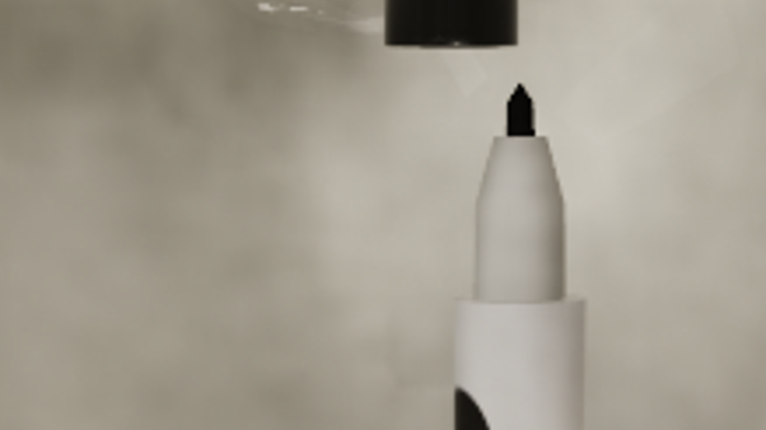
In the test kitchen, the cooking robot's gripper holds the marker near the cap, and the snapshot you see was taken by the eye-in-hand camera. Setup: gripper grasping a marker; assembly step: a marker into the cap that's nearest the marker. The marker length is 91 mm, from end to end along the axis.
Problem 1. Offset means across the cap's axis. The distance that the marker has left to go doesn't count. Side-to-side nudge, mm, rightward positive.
-5.2 mm
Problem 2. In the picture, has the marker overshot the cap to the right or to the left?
It has overshot to the right.
